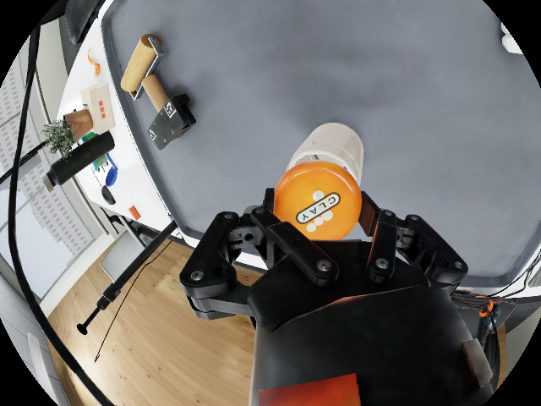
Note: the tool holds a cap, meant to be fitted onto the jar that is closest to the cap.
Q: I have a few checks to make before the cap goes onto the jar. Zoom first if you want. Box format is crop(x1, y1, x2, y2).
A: crop(220, 140, 370, 290)
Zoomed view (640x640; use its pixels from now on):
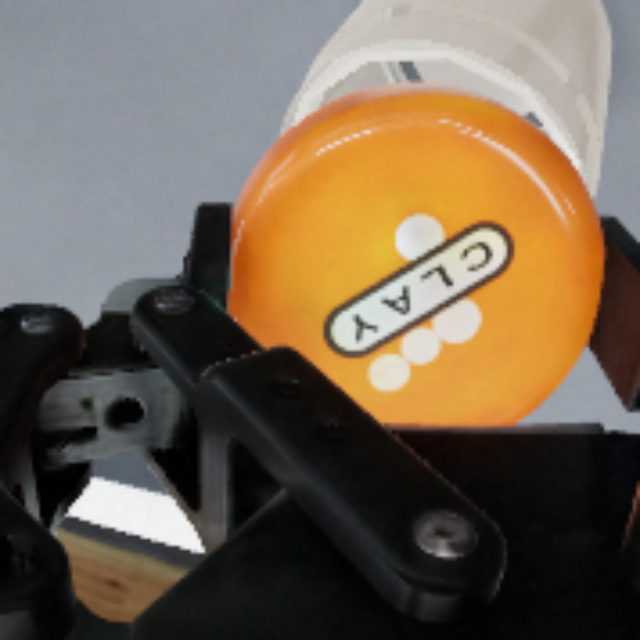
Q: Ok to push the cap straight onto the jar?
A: Not yet. Swing the cap's back end 17° left and 24° farther from the camera, pivoting on its leading end. Move the cap 3 mm left and 5 mm closer to the camera. Then push it straight on.
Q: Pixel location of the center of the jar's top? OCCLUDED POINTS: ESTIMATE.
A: (427, 192)
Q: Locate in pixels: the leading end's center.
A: (411, 267)
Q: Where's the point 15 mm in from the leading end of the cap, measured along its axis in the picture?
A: (425, 298)
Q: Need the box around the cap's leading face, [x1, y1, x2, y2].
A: [225, 81, 585, 427]
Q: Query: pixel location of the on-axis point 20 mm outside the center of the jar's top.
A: (403, 248)
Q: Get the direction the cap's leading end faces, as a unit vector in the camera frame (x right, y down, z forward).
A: [0.04, -0.36, 0.93]
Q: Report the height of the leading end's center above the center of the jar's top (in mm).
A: 19 mm
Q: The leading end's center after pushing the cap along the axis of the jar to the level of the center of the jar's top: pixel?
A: (433, 214)
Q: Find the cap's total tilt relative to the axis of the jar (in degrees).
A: 29°
